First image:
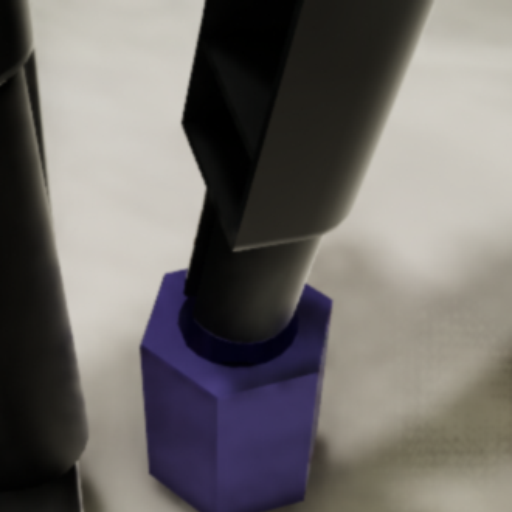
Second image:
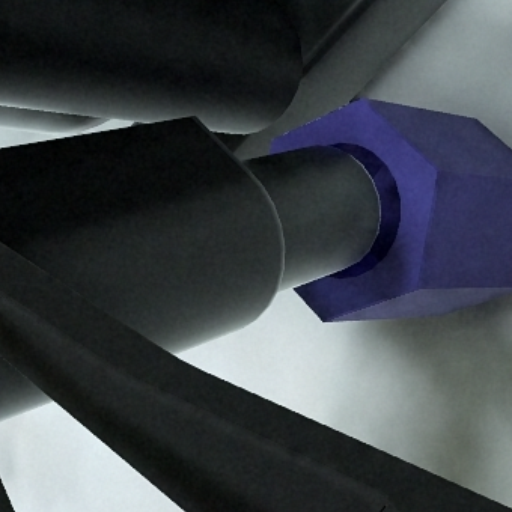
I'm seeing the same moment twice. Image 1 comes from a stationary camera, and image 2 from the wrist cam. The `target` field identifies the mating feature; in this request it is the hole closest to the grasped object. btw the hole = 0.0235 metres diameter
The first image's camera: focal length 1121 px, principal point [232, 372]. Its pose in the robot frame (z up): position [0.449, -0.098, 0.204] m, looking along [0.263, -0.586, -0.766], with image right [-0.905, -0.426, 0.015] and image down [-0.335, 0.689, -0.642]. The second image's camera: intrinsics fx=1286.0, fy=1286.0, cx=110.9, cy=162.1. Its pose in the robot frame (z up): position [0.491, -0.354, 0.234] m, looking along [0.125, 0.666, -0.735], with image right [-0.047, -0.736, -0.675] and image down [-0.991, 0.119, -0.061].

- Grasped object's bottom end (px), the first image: [238, 300]
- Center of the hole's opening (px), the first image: [238, 321]
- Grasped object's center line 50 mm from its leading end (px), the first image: [298, 104]
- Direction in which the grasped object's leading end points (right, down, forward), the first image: [-0.18, 0.56, 0.81]
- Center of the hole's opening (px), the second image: [340, 210]
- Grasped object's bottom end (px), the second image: [327, 206]
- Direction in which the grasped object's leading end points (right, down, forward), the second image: [0.66, -0.13, 0.74]
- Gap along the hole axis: 5 mm
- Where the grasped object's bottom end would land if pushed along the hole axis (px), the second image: [343, 207]
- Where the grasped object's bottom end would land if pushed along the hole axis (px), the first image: [237, 318]
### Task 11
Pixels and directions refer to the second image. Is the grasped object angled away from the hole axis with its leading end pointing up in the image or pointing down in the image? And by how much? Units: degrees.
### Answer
Up, 11 deg
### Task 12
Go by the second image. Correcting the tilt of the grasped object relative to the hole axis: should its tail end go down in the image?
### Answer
No
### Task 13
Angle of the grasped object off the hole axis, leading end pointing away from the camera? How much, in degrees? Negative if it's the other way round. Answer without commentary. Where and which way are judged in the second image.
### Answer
1
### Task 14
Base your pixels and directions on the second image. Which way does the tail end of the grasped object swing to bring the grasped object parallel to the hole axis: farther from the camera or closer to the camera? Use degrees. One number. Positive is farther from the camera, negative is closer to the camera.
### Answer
1
